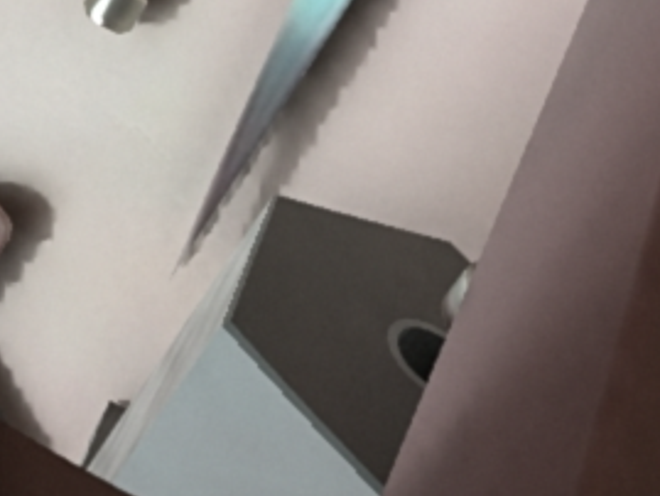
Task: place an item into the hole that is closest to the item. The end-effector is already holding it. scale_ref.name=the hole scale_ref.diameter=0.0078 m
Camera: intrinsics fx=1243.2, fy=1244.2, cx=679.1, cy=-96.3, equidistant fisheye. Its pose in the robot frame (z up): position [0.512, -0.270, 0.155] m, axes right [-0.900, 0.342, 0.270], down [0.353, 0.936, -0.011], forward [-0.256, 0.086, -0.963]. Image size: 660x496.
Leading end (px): (470, 325)
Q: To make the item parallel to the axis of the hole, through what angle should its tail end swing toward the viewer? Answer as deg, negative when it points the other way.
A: -11
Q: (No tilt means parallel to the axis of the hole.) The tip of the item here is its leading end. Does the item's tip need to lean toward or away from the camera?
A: It needs to lean toward the camera.
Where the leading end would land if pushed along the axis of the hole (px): (439, 362)
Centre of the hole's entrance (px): (436, 360)
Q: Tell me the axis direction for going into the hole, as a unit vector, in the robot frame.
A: [0.79, 0.54, -0.30]
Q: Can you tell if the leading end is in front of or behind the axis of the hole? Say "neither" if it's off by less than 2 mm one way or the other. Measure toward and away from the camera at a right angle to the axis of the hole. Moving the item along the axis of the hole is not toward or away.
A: neither
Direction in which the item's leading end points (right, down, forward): [-0.57, 0.76, 0.32]
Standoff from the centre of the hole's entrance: 5 mm
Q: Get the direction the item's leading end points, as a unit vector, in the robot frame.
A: [0.69, 0.54, -0.47]
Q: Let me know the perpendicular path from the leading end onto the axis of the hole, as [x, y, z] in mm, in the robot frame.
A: [0.2, -0.3, 0.1]
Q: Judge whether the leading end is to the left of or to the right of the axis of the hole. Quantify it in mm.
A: 0 mm
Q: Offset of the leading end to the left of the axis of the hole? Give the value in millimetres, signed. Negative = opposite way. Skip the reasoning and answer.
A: 0
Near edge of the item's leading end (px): (454, 345)
